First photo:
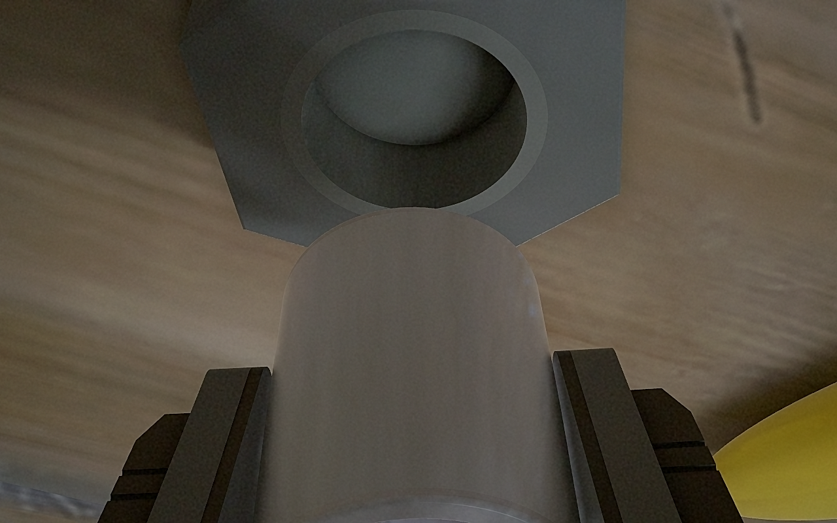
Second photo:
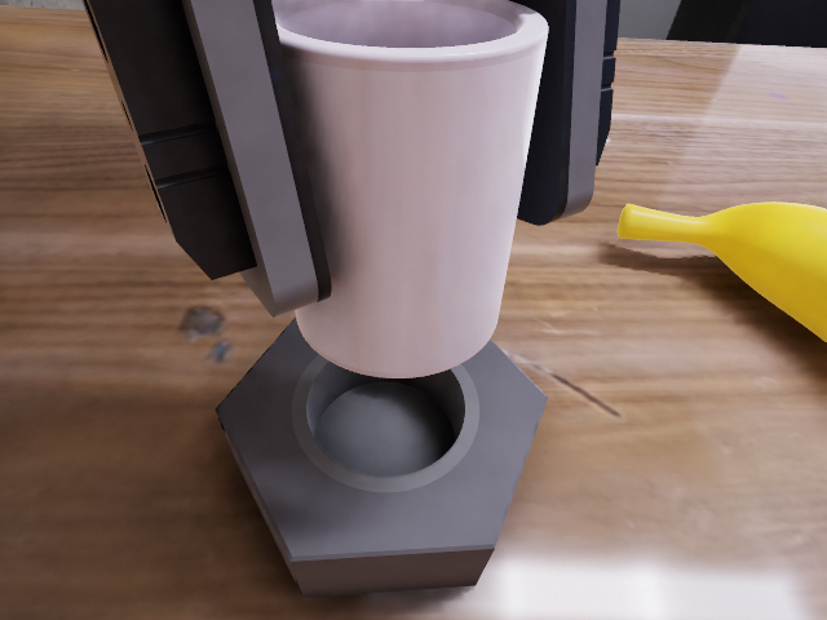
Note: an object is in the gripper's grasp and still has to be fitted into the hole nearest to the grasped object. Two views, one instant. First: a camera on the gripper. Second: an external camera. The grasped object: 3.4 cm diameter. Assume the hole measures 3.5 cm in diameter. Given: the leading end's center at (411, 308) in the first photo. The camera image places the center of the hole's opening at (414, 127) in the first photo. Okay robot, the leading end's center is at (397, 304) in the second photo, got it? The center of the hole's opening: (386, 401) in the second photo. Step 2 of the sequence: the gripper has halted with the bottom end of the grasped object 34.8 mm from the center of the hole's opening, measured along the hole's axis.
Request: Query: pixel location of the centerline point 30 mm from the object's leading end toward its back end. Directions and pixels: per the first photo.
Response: (415, 493)

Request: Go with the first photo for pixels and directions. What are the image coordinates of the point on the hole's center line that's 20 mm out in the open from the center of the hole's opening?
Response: (413, 215)

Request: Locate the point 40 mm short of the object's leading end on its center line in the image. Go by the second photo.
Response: (399, 49)

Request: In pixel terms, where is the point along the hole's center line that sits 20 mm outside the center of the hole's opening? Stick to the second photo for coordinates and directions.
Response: (388, 345)

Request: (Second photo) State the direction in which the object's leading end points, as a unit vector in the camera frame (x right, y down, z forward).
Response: [-0.02, 0.76, 0.65]

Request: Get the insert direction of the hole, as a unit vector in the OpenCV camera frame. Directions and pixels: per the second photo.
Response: [-0.06, 0.68, 0.73]

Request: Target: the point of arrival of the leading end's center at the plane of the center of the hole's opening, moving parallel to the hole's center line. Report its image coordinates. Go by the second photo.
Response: (391, 413)

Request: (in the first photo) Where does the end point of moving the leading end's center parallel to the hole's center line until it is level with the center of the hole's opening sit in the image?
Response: (412, 143)

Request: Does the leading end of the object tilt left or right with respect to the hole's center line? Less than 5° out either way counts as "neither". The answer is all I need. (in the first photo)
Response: neither

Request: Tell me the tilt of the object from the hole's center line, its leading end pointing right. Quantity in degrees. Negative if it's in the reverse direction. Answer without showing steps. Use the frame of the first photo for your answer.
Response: -1

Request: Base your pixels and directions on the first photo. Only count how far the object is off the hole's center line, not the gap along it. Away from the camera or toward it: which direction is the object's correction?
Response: Toward the camera.

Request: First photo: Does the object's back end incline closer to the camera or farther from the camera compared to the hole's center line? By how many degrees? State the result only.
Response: Closer, 7°

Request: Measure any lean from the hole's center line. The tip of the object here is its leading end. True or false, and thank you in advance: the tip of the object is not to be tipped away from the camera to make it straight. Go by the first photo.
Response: True
